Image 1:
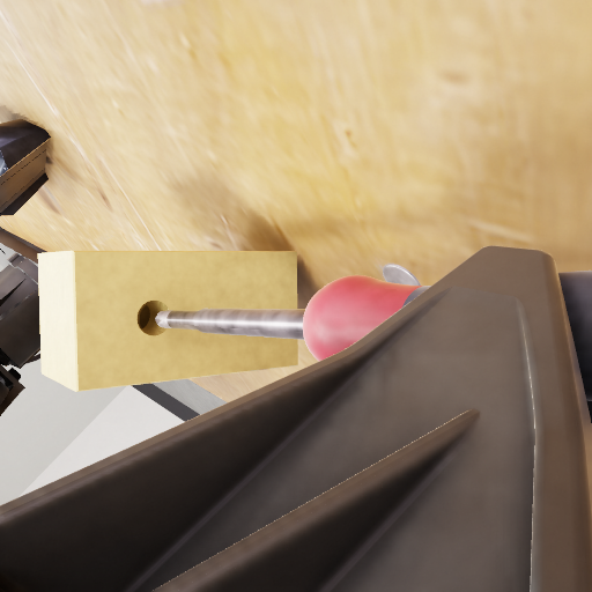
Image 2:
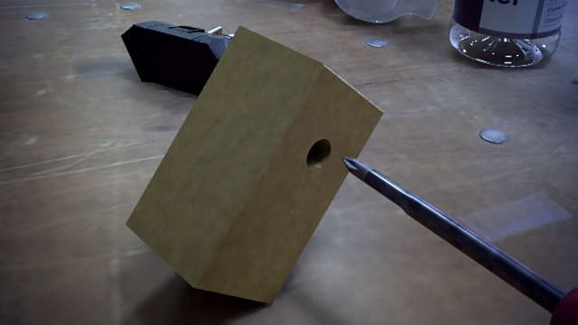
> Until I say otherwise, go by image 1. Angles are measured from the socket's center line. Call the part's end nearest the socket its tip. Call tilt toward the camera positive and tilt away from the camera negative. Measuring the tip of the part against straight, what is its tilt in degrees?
+2.9°

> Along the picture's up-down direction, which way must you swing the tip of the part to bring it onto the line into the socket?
Upward

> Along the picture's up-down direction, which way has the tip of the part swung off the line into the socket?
Downward

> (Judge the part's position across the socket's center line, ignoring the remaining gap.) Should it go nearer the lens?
No
